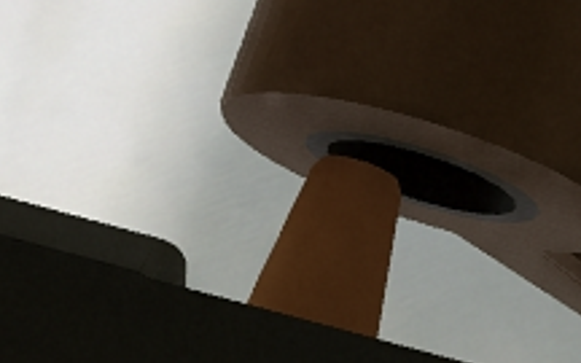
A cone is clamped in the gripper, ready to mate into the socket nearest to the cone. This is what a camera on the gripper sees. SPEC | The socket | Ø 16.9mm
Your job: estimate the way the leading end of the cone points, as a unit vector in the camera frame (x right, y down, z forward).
[0.30, -0.89, 0.34]
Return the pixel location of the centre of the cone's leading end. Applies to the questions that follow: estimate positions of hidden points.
(360, 167)
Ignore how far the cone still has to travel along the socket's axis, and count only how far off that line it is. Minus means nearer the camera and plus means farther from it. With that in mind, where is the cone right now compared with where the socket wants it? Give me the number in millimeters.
-5.2 mm
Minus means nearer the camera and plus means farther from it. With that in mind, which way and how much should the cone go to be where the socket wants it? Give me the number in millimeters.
+5.2 mm
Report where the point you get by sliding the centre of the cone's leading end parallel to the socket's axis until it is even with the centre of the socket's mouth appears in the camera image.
(367, 146)
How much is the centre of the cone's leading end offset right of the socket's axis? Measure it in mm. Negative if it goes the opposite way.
-5.1
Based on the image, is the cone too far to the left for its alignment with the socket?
Yes
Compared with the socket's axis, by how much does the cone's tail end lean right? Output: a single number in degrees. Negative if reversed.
+1
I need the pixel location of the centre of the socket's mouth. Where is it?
(420, 178)
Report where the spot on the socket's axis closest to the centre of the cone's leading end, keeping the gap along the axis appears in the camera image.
(414, 199)
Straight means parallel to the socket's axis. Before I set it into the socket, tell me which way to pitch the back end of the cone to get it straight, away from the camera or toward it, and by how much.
Away from the camera by 2°
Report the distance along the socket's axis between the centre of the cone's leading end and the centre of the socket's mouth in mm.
1.9 mm
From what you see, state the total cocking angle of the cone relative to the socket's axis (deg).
2 degrees
